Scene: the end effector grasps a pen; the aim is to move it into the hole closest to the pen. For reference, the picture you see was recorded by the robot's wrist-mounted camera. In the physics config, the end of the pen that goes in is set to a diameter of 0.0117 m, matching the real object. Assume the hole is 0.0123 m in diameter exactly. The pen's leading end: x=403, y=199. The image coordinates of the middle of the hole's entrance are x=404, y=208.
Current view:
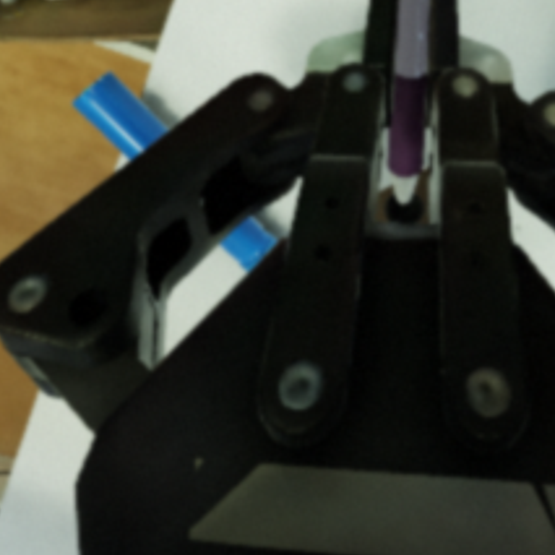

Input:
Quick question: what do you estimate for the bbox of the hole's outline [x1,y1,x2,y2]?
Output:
[386, 192, 422, 225]
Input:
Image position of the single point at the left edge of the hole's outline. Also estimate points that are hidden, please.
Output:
x=386, y=207
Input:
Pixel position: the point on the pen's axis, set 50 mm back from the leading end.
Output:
x=410, y=75
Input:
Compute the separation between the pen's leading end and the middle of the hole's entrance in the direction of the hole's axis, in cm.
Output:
1.5 cm
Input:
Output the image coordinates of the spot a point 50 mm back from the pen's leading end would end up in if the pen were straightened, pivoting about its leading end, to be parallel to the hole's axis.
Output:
x=407, y=103
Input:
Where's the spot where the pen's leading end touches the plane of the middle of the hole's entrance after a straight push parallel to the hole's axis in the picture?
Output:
x=402, y=222
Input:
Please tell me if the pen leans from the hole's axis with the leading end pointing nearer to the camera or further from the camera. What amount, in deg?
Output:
nearer, 12 degrees
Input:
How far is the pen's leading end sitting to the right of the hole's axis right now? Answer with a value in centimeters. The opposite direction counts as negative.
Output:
0.0
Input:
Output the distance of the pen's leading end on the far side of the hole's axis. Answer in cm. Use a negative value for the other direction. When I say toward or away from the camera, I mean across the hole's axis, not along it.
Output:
-0.5
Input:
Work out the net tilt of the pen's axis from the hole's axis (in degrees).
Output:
12 degrees
